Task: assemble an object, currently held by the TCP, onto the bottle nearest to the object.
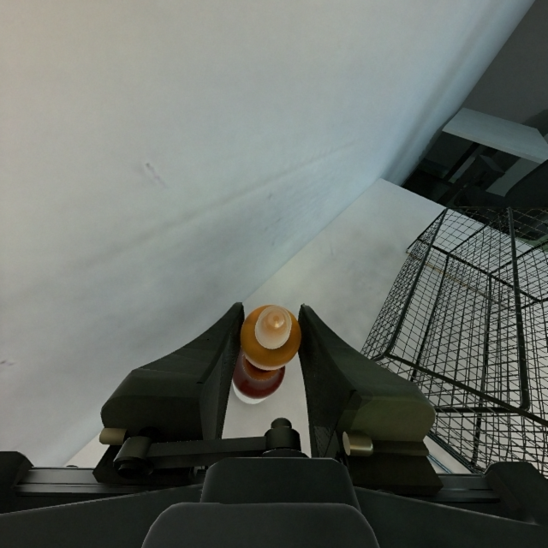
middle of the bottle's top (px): (264,353)
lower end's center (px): (269,338)
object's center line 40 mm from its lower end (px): (273,319)
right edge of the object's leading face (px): (297,339)
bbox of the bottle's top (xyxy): [246, 336, 281, 372]
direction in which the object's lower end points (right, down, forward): [-0.06, 0.48, 0.87]
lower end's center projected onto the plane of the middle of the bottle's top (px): (264,353)
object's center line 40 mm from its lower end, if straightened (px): (281,306)
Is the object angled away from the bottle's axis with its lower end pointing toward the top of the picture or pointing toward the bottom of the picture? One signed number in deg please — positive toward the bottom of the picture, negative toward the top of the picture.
-8.1
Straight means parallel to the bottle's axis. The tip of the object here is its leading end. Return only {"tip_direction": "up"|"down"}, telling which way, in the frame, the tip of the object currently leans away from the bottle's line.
{"tip_direction": "up"}
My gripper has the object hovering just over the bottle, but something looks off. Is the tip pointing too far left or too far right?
Too far right.
